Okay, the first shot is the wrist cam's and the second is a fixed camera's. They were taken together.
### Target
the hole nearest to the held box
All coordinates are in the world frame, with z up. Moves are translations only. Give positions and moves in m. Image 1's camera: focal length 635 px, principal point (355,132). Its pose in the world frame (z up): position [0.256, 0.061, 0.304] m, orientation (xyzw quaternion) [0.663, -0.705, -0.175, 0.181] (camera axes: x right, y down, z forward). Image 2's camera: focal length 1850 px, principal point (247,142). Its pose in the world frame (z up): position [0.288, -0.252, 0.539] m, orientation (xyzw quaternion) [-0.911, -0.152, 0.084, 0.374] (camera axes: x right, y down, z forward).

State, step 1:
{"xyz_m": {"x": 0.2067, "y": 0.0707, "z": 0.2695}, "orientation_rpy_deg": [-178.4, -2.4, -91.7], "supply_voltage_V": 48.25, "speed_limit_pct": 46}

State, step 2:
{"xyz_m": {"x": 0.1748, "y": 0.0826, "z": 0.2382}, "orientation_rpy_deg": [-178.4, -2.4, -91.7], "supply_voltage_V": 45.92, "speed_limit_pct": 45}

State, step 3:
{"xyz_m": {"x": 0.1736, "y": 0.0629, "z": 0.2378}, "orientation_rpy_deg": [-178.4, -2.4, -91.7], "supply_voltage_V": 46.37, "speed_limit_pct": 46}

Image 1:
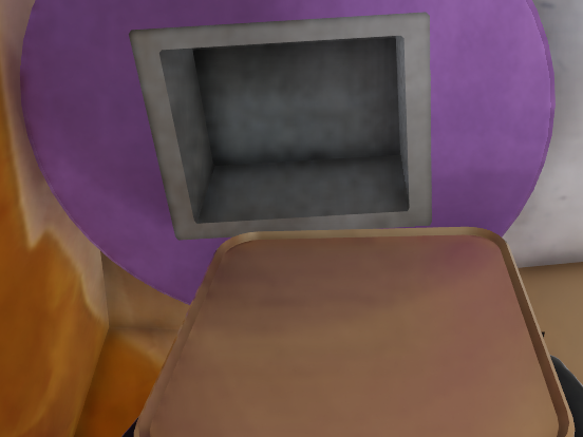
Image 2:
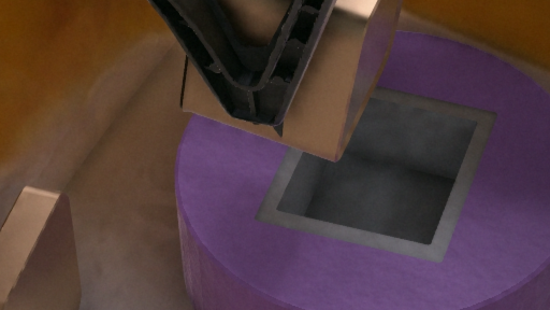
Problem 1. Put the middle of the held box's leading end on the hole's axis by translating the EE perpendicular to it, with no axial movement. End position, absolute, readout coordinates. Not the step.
{"x": 0.1940, "y": 0.0759, "z": 0.2378}

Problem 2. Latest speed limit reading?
46%

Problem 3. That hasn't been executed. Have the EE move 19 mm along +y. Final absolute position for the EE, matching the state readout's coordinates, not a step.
{"x": 0.1736, "y": 0.0819, "z": 0.2378}
